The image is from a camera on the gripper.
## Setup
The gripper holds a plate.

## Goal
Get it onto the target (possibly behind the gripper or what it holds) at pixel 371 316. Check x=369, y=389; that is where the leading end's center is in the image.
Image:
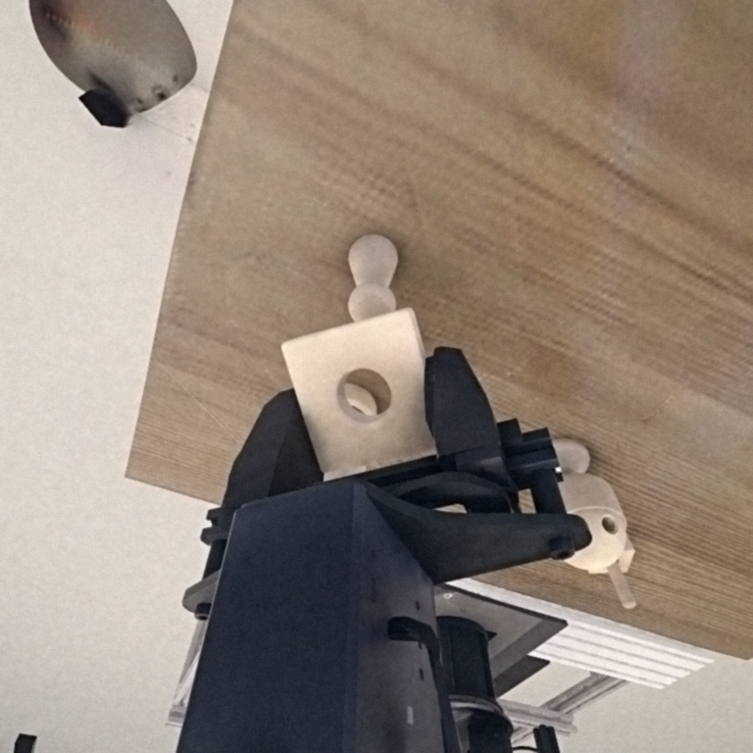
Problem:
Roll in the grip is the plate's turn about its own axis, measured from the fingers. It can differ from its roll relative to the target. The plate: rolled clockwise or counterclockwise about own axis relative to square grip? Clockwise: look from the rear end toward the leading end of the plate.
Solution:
Clockwise

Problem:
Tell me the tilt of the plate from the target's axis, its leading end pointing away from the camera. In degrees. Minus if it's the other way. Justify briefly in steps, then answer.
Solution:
Leading end at x=369, y=389
10 mm back along its center line: x=362, y=396
If it were straight, that would be at x=368, y=408
The difference has a component of 9.6 px toward the camera
At about 2.48 px/mm, that's 9.6 / 2.48 = 3.9 mm
Its rear end leans asin(3.9 / 10) = 23° that way, so its leading end points away from the camera
Answer: 23

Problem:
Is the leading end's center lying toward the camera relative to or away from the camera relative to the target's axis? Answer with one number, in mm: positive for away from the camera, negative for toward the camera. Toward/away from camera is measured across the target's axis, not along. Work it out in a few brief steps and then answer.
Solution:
Leading end at x=369, y=389, target at x=371, y=316
Gap along the axis ≈ 44.2 mm
Pushed straight on, it lands at x=371, y=323
Its miss has a component of 7.4 px away from the camera
Scale that way ≈ 2.17 px/mm
Offset = 7.4 / 2.17 = 3.4 mm
Answer: 3.4
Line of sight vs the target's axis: 28°
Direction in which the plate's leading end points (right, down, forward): [0.21, -0.20, 0.96]
